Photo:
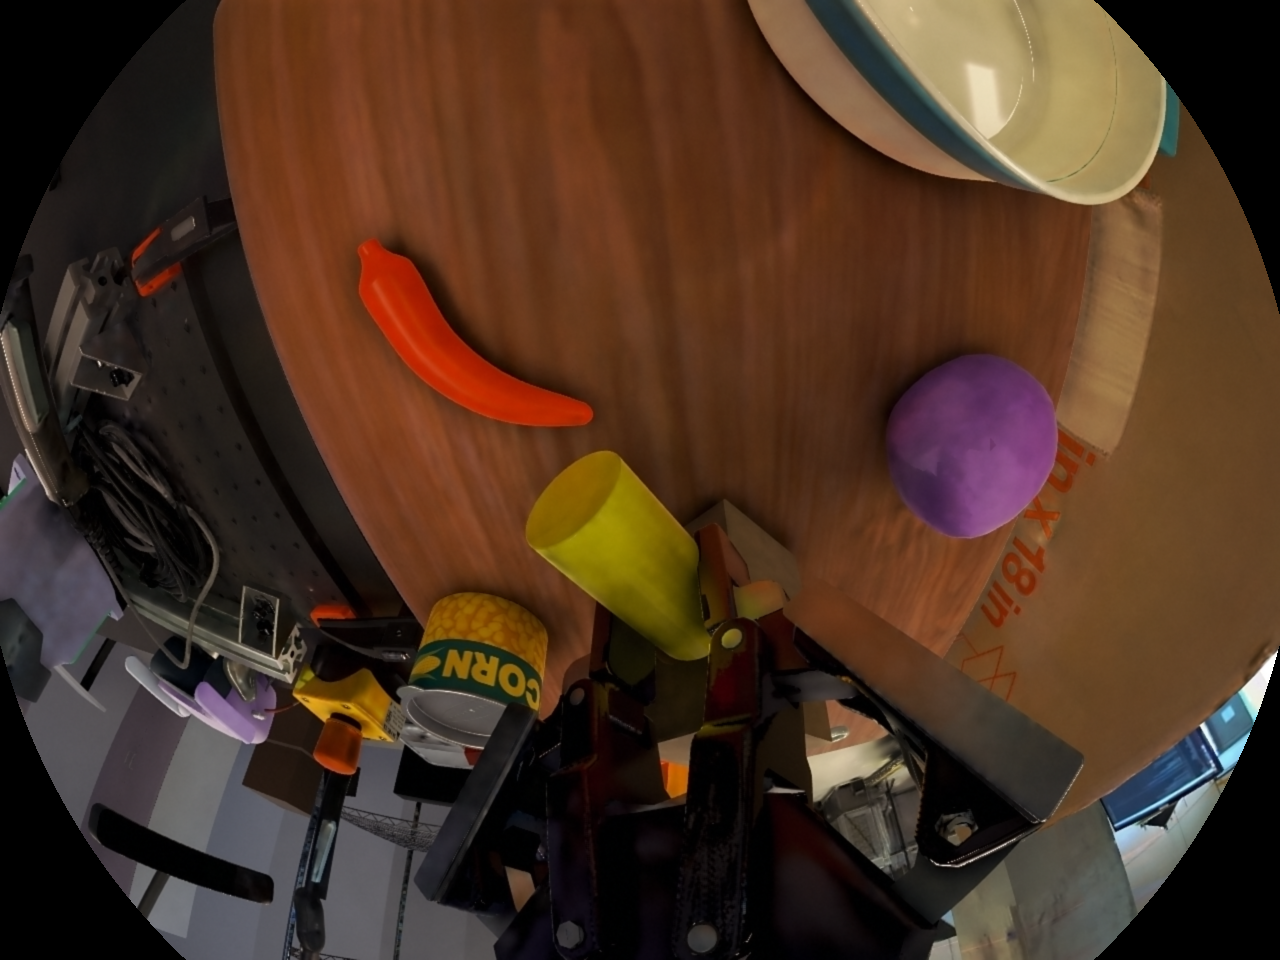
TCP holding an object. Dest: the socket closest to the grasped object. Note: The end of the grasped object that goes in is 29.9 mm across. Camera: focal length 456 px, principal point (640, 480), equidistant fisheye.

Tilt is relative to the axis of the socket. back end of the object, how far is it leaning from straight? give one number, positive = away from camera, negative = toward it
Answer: -9°
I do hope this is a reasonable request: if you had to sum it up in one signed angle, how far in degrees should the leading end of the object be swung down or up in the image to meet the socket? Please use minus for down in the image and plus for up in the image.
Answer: +8°
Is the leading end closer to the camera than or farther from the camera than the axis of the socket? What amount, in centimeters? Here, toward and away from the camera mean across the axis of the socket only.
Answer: 1.21 cm closer
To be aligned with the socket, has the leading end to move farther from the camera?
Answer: Yes
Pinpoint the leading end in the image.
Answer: (698, 617)
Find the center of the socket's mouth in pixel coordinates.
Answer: (683, 621)
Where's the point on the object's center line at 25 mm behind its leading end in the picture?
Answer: (652, 575)
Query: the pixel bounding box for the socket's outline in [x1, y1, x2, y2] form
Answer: [652, 580, 719, 664]
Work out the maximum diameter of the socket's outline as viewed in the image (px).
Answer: 91
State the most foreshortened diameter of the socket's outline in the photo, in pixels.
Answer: 57
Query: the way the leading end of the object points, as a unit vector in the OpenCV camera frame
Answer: [0.58, 0.64, 0.50]
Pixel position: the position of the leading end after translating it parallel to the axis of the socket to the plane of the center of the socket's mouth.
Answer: (709, 623)
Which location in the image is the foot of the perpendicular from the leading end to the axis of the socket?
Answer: (672, 615)
